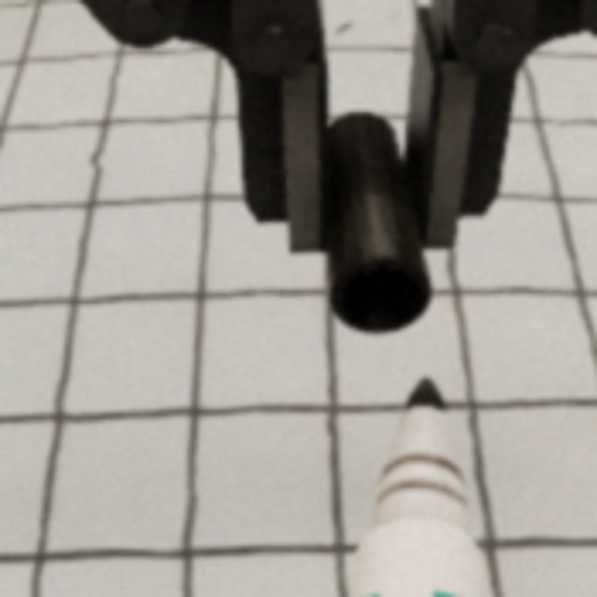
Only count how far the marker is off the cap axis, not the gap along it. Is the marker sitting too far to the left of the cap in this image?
No
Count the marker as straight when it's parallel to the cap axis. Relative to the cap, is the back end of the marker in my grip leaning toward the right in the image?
No
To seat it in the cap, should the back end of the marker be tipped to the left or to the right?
right
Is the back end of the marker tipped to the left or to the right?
left
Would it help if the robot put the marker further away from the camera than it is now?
Yes
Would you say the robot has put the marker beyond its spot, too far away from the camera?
No
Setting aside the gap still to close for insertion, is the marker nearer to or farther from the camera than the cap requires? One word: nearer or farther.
nearer
